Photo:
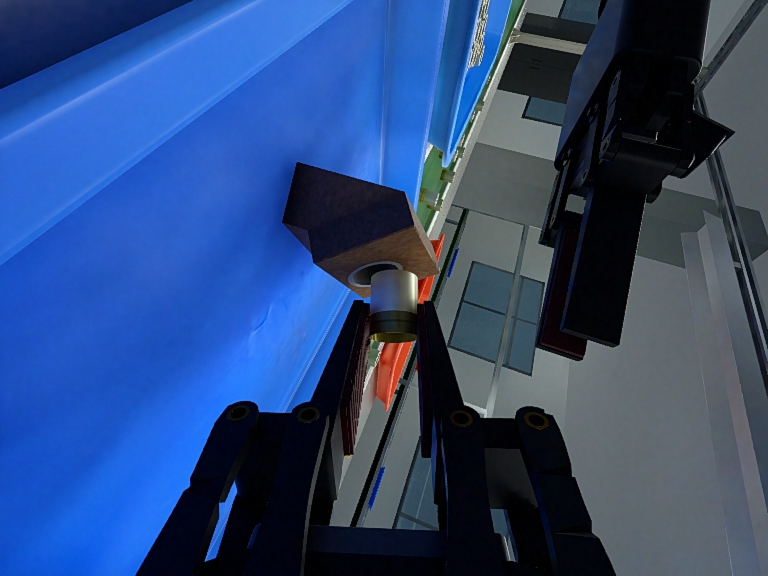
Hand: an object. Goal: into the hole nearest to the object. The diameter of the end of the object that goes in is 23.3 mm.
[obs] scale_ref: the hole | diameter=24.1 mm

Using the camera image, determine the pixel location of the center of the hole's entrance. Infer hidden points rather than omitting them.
(375, 274)

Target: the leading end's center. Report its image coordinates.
(394, 278)

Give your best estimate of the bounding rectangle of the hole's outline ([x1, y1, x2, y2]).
[352, 263, 398, 285]

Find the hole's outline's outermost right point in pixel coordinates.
(398, 269)

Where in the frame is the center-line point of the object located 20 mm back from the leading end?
(394, 317)

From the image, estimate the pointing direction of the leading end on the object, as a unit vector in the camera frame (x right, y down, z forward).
[0.01, -0.94, 0.35]

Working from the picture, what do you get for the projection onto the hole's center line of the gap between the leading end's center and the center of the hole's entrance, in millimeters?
7

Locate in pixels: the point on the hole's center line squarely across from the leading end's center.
(378, 286)

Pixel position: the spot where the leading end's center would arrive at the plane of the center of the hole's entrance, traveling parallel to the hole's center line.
(391, 266)

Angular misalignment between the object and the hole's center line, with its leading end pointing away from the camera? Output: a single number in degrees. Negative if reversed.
0

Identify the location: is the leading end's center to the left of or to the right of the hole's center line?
Right

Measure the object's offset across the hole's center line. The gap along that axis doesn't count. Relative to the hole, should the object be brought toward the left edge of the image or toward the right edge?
It should be brought toward the left edge.

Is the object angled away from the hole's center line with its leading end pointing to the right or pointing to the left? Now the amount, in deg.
13 deg right

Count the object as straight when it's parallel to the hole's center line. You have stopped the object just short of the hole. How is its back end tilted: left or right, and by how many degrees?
Left, 13°

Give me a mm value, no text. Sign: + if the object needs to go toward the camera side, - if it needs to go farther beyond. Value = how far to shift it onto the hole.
-5

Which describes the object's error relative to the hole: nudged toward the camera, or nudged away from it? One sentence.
It's nudged toward the camera.

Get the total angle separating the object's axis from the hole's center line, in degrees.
13
